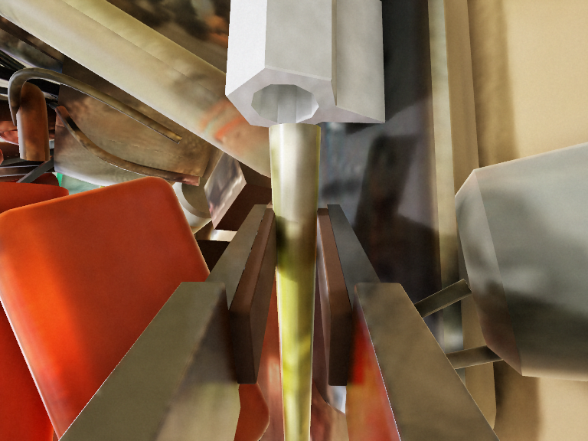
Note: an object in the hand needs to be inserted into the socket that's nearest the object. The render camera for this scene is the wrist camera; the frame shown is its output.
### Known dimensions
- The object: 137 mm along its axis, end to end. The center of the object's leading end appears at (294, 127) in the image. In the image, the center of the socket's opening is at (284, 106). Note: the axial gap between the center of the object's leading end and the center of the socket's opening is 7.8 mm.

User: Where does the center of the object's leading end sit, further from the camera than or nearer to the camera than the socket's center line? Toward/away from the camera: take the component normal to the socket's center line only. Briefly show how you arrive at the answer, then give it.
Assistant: Leading end at (294, 127), socket at (284, 106)
Gap along the axis ≈ 7.8 mm
Pushed straight in, it lands at (295, 101)
Its miss has a component of 4.7 px nearer to the camera
Scale that way ≈ 1.97 px/mm
Offset = 4.7 / 1.97 = 2.4 mm
So: Nearer
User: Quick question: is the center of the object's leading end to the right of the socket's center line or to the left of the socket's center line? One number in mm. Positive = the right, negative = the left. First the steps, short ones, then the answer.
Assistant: Leading end at (294, 127), socket at (284, 106)
Gap along the axis ≈ 7.8 mm
Pushed straight in, it lands at (295, 101)
Its miss has a component of 10.3 px to the right
Scale that way ≈ 3.52 px/mm
Offset = 10.3 / 3.52 = 2.9 mm
So: 2.9
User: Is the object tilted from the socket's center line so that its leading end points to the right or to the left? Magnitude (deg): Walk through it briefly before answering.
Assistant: Leading end at (294, 127)
50 mm back along its center line: (295, 297)
If it were straight, that would be at (290, 316)
The difference has a component of 6.4 px to the right
At about 3.6 px/mm, that's 6.4 / 3.6 = 1.8 mm
Its back end leans asin(1.8 / 50) = 2° that way, so its leading end points to the left
So: Left, 2°
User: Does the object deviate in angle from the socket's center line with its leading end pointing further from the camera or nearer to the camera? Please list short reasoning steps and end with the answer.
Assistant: If it were straight, the object would be seen about 63° from end-on
It's seen about 82° from end-on
Its back end leans 82 - 63 = 19° further from the camera, so its leading end points nearer to the camera
So: Nearer
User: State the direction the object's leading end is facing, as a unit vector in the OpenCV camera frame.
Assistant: [-0.01, -0.99, -0.17]
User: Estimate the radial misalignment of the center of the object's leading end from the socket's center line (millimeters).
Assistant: 3.8 mm
